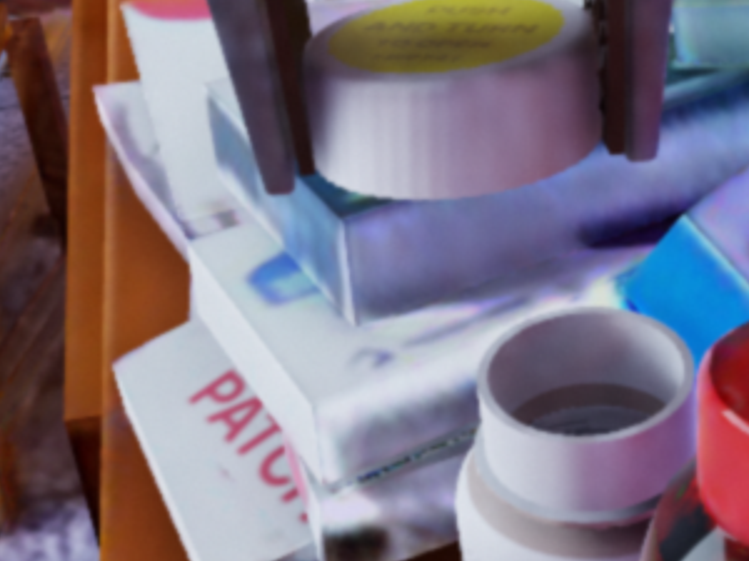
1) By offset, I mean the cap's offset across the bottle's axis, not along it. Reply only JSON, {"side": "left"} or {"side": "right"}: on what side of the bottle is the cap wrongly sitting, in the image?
{"side": "left"}
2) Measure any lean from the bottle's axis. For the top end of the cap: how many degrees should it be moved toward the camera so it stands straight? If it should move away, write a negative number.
+10.8°
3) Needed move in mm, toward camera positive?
-6 mm
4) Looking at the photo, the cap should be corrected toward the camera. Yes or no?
No
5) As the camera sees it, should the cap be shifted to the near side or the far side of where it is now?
the far side
